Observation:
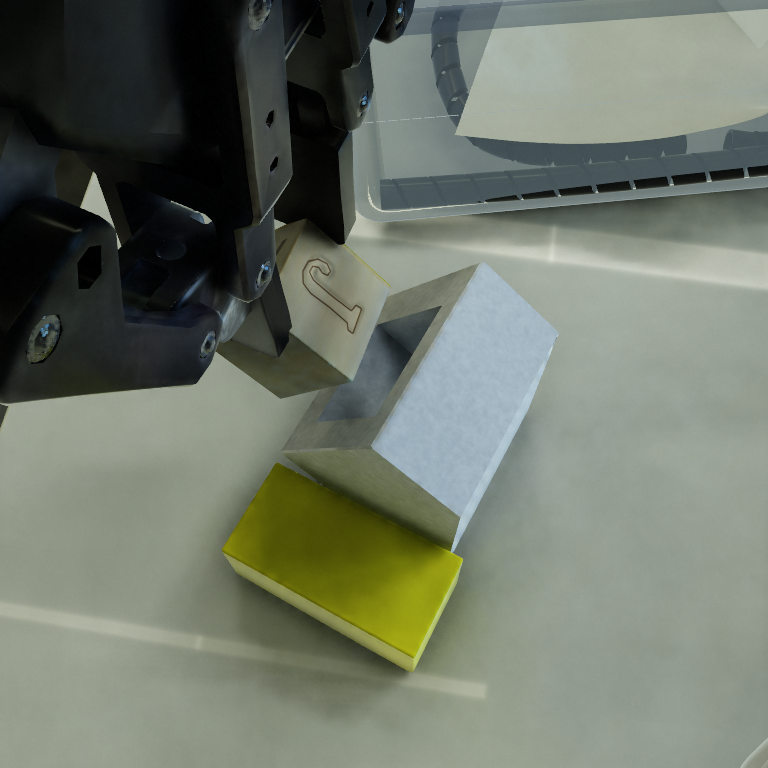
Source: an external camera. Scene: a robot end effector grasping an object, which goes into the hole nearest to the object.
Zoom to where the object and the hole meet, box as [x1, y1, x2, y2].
[240, 220, 480, 460]
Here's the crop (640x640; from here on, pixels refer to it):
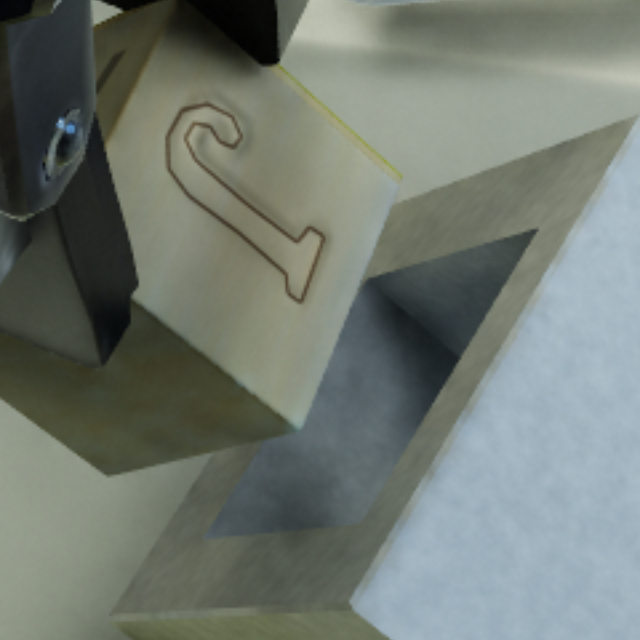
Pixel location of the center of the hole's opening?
(364, 389)
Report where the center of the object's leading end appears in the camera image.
(254, 330)
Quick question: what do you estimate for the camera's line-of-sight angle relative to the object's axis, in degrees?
64
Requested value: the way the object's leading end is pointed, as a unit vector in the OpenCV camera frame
[0.66, 0.56, 0.51]
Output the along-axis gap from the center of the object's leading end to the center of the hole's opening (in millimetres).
13.2
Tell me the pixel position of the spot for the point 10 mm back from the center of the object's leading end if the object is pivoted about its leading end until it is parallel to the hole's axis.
(176, 266)
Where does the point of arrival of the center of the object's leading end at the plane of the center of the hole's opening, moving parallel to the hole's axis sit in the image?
(353, 412)
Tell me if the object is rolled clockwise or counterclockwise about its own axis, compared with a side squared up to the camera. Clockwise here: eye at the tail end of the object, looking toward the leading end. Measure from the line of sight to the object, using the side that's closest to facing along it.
Counterclockwise
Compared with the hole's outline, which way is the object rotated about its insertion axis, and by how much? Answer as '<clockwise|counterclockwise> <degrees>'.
counterclockwise 12
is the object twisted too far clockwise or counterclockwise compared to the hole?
counterclockwise
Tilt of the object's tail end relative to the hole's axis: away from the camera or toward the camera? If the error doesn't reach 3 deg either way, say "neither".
Toward
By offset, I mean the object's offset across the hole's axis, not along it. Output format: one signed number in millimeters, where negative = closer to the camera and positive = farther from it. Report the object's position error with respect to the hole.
-1.9
